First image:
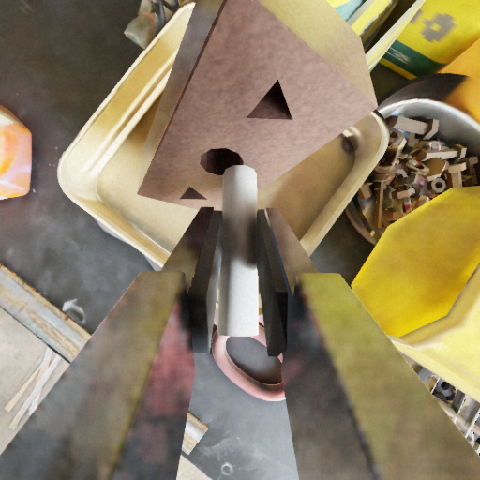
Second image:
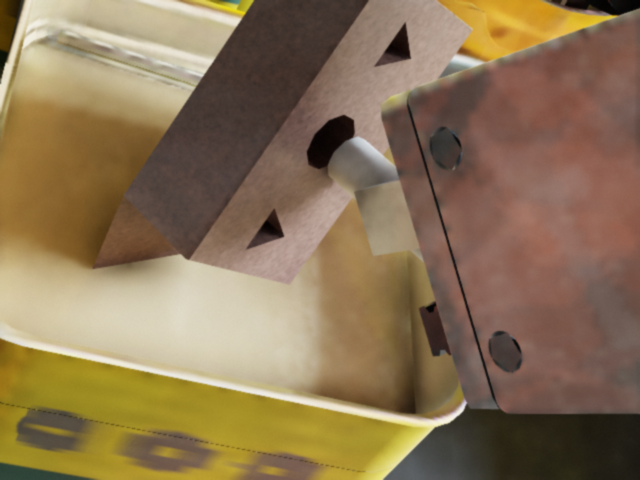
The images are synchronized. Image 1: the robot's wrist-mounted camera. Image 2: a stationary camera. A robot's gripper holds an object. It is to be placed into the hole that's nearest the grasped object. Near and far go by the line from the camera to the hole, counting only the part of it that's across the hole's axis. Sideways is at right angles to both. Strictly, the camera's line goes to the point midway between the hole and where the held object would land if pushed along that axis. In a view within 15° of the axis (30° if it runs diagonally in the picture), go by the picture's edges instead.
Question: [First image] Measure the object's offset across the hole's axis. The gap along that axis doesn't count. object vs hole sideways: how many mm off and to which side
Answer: 6.5 mm, right
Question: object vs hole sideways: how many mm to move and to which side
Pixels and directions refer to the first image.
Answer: 6.5 mm, left
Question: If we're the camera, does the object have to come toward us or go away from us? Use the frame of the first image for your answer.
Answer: toward us
